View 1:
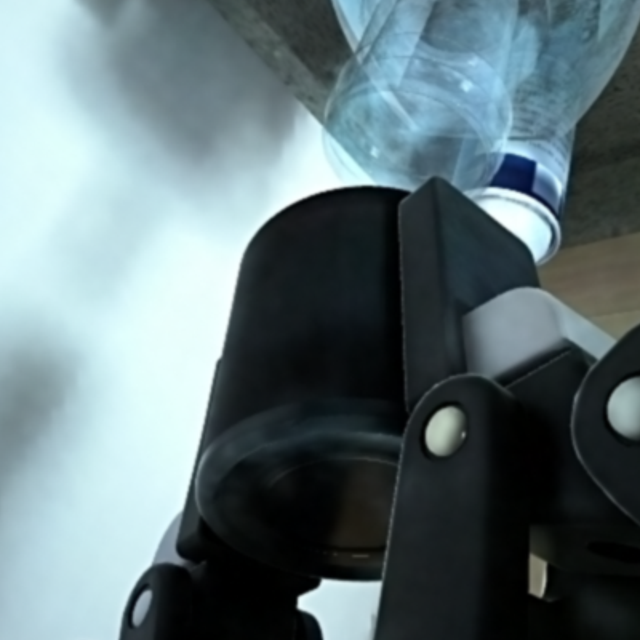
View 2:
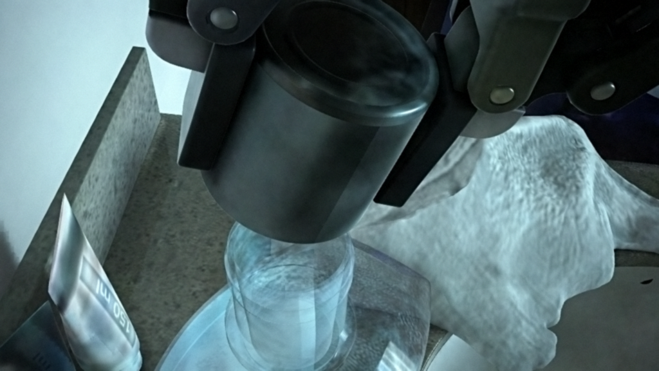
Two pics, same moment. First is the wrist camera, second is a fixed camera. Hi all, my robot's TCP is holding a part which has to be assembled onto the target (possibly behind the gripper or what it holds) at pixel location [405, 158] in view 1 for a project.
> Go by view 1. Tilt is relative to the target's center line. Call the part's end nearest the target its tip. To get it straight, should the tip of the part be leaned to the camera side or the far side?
Lean it 15° to the camera side.
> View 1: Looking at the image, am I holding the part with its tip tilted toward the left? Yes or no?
Yes
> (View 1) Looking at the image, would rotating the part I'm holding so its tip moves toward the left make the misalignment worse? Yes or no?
Yes
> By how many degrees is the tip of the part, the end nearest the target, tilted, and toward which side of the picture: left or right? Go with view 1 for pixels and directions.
11° to the left
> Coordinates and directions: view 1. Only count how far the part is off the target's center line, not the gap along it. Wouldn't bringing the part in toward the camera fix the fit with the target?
Yes
